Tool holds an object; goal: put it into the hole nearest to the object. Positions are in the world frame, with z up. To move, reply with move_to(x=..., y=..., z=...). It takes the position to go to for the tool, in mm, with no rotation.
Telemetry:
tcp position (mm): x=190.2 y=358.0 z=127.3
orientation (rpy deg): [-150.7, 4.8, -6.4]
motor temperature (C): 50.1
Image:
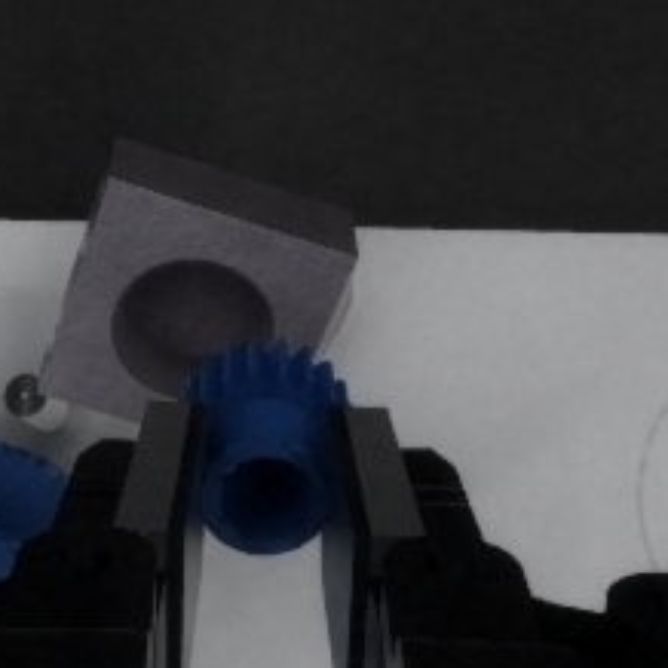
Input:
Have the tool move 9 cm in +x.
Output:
move_to(x=280.2, y=358.0, z=127.3)
